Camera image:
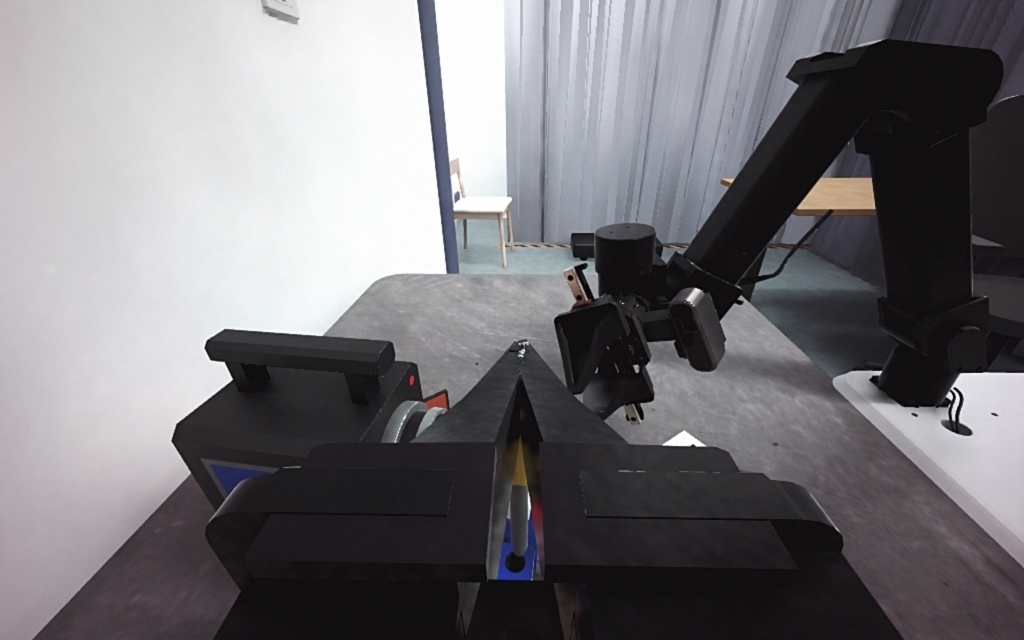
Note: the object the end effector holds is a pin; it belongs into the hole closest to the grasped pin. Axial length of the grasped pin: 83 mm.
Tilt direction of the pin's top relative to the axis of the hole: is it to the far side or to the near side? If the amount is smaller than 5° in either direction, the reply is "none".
none
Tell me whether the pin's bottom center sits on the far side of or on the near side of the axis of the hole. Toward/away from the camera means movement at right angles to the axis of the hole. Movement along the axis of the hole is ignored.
near side
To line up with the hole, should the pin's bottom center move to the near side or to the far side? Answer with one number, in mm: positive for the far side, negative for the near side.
4
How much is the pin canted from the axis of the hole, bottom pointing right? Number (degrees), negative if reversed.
0
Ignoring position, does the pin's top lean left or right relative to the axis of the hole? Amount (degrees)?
0°
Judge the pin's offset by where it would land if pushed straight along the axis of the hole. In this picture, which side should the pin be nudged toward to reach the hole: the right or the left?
It should be nudged toward the left.
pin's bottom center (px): (519, 551)
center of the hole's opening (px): (515, 562)
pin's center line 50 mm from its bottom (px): (519, 471)
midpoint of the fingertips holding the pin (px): (520, 359)
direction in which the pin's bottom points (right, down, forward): [0.01, 0.88, 0.48]
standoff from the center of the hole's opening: 15 mm
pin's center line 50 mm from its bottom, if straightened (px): (518, 471)
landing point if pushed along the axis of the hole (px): (519, 570)
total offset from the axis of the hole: 4 mm
